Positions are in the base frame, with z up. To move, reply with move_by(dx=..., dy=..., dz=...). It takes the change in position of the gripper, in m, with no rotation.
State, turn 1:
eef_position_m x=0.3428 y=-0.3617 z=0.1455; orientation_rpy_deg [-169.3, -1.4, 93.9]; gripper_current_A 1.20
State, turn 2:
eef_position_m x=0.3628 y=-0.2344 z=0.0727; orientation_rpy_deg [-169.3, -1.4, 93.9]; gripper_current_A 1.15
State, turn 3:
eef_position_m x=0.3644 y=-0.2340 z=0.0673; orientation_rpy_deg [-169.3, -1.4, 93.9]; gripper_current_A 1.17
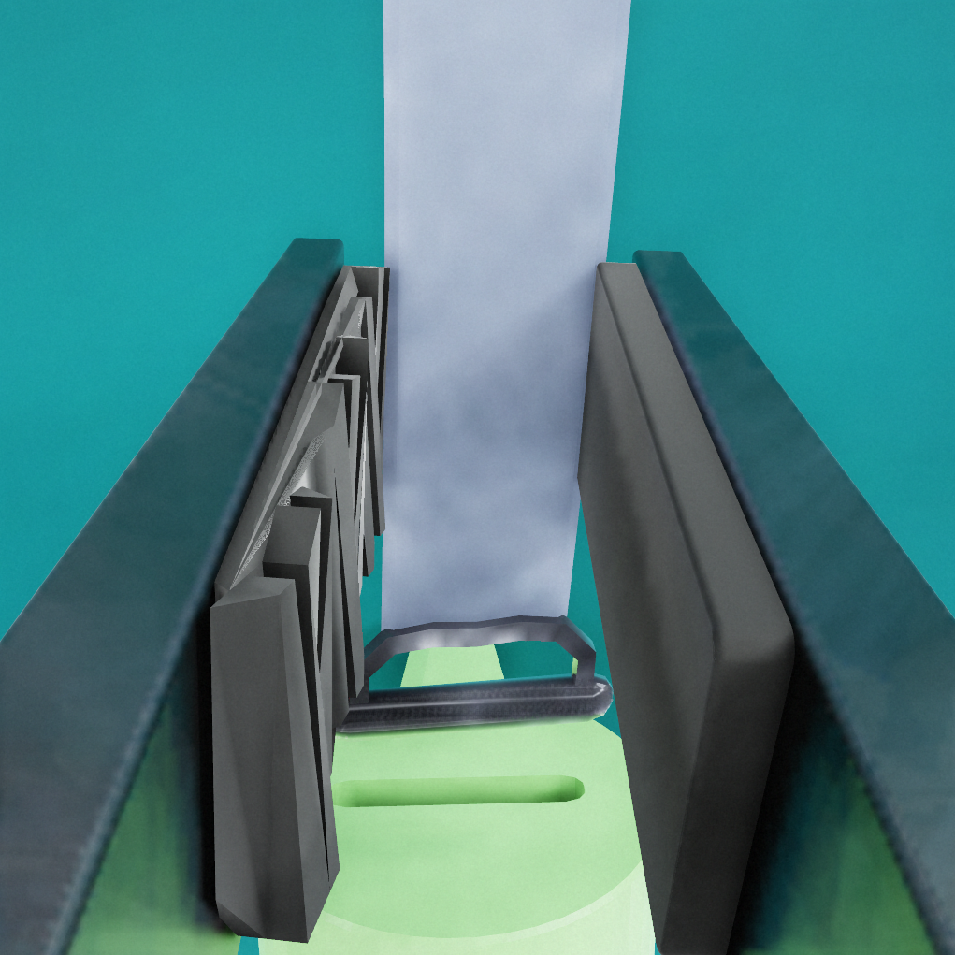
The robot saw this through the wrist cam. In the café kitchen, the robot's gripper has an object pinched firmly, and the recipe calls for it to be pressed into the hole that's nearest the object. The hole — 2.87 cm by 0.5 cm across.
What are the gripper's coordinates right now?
x=0.3644 y=-0.2340 z=0.0673
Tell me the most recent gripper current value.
1.17 A
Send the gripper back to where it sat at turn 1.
move_by(dx=-0.0216, dy=-0.1277, dz=0.0782)
